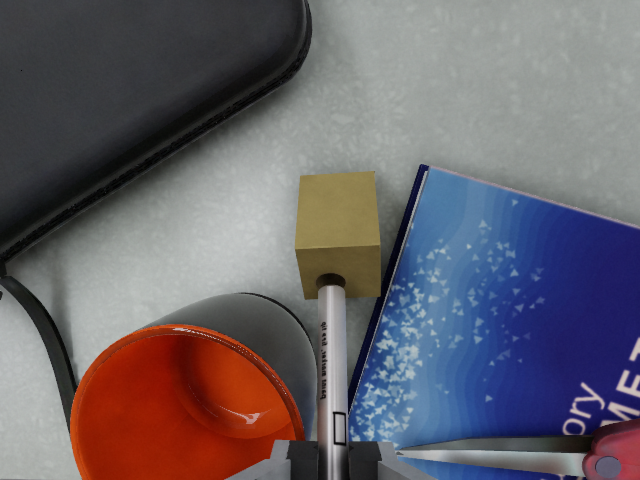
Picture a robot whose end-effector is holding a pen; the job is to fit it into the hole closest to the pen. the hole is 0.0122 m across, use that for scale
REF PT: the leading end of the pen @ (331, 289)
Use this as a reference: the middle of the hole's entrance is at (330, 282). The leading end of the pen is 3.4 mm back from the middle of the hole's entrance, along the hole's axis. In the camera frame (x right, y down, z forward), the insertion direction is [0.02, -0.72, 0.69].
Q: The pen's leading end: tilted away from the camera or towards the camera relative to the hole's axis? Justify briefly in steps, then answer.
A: Leading end at (331, 289)
50 mm back along its center line: (332, 419)
If it were straight, that would be at (331, 410)
The difference has a component of 11.3 px away from the camera
At about 1.27 px/mm, that's 11.3 / 1.27 = 8.9 mm
Its rear end leans asin(8.9 / 50) = 10° that way, so its leading end points towards the camera
Answer: Towards

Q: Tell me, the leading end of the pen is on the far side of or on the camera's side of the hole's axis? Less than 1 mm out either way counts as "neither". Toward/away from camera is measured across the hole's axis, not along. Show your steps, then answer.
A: Leading end at (331, 289), hole at (330, 282)
Gap along the axis ≈ 3.4 mm
Pushed straight in, it lands at (331, 283)
Its miss has a component of 0.4 px away from the camera
Scale that way ≈ 1.54 px/mm
Offset = 0.4 / 1.54 = 0.3 mm
Answer: neither

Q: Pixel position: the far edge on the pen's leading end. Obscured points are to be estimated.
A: (331, 296)

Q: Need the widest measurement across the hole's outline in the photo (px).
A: 30

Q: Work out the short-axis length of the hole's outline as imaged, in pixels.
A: 19

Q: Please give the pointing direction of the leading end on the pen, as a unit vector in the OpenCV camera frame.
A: [0.01, -0.83, 0.55]

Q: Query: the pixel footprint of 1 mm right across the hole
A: 2.5

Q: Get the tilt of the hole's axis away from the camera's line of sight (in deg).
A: 51
